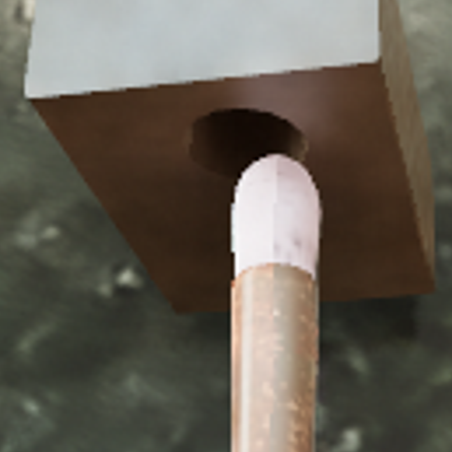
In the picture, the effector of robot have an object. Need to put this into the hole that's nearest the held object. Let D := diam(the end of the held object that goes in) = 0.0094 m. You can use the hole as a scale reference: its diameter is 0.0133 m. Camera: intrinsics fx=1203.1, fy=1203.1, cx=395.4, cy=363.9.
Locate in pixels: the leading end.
(277, 160)

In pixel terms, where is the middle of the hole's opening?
(245, 145)

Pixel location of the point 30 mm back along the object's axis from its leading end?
(273, 409)

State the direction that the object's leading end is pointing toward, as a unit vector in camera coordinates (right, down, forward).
[-0.03, -0.90, 0.43]

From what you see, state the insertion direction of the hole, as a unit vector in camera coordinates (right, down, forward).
[-0.02, -0.91, 0.41]

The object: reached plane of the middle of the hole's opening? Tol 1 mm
Yes

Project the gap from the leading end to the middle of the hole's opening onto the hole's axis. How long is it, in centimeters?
0.05 cm

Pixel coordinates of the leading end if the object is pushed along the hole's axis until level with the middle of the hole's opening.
(277, 156)

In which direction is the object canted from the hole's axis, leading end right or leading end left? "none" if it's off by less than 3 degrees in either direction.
none

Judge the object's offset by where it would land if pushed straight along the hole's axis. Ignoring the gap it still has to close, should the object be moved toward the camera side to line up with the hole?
Yes

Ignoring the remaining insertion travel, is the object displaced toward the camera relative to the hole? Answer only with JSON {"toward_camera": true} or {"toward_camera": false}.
{"toward_camera": false}

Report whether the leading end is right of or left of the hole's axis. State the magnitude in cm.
Right, 0.36 cm

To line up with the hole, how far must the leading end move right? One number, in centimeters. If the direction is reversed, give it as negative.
-0.36
